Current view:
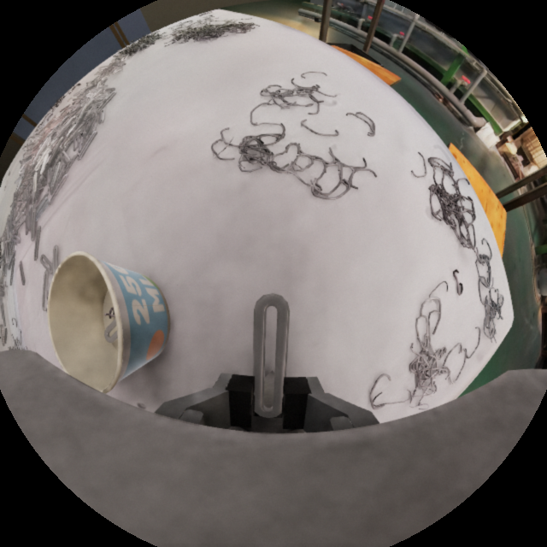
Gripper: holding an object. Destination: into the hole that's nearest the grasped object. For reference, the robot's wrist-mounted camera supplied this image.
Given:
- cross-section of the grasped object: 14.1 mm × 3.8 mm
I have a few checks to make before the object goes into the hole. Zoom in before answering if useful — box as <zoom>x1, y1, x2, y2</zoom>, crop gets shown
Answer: <zoom>170, 310, 330, 470</zoom>
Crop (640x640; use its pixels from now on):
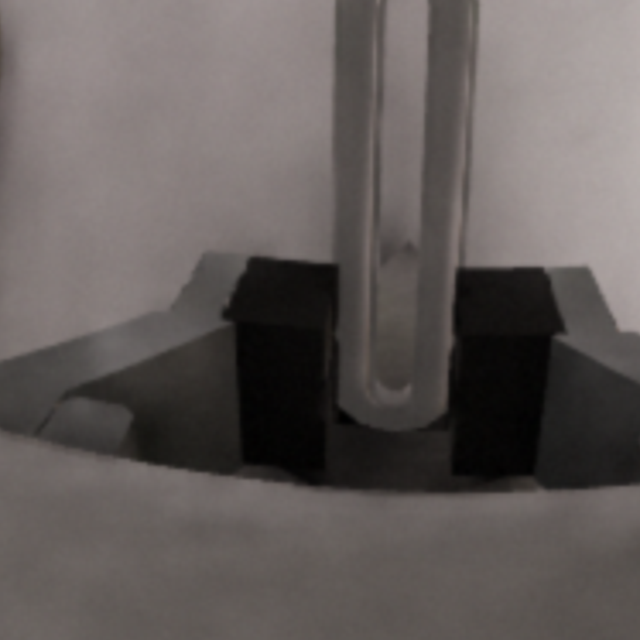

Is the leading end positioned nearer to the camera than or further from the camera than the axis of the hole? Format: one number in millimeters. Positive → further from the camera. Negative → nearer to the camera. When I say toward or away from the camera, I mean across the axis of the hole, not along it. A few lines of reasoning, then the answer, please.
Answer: Leading end at (392,426), hole at (391,416)
Gap along the axis ≈ 0.4 mm
Pushed straight in, it lands at (392,428)
Its miss has a component of 11.7 px nearer to the camera
Scale that way ≈ 4.32 px/mm
Offset = 11.7 / 4.32 = 2.7 mm
=> -2.7

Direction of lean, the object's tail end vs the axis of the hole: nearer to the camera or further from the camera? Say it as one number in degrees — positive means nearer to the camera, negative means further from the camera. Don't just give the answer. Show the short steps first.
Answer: If it were straight, the object would be seen about 56° from end-on
It's seen about 49° from end-on
Its tail end leans 56 - 49 = 7° nearer to the camera, so its leading end points further from the camera
=> 7

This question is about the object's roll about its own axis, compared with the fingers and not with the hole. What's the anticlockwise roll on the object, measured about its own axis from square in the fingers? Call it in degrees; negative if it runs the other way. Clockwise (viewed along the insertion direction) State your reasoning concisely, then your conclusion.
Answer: Across its leading end, its midline runs from (357,423) to (426,427)
Square in the fingers, that would run from (357,424) to (426,427)
So it's rolled about 1° clockwise
=> -1
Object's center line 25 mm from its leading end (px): (398,254)
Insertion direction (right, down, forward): [-0.04, 0.99, -0.10]
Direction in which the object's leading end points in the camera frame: [-0.04, 1.00, 0.01]
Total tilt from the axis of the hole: 6°
